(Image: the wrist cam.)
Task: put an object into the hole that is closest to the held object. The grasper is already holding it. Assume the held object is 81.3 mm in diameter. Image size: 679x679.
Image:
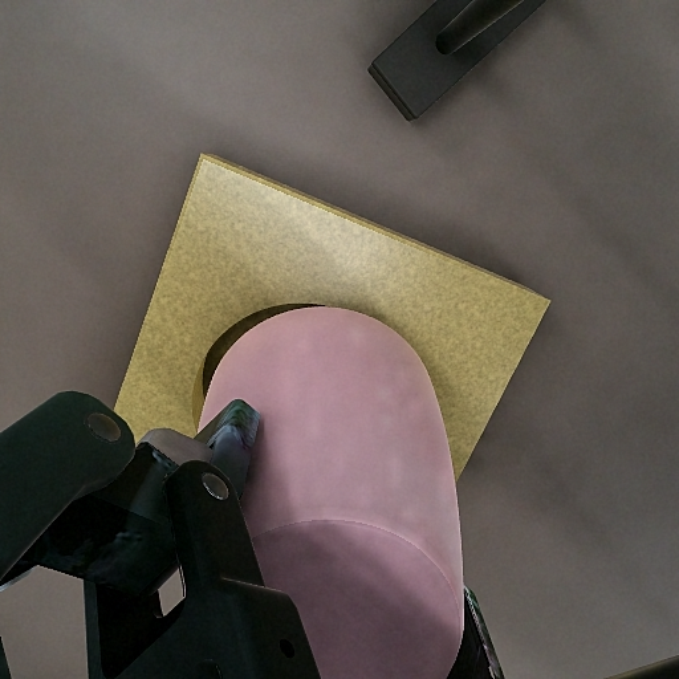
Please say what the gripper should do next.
Shift the object 7.4 mm to the left and 4.0 mm away from the viewer. Then guide it straight in.
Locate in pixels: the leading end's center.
(321, 417)
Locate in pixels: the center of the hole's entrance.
(301, 408)
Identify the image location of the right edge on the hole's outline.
(408, 406)
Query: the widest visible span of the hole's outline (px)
216
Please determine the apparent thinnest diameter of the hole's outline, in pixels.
199
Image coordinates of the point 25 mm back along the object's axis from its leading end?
(322, 449)
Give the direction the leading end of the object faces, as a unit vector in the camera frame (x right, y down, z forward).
[-0.04, -0.28, 0.96]
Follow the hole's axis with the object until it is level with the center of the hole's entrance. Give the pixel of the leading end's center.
(320, 398)
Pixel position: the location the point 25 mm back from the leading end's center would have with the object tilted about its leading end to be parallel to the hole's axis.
(323, 449)
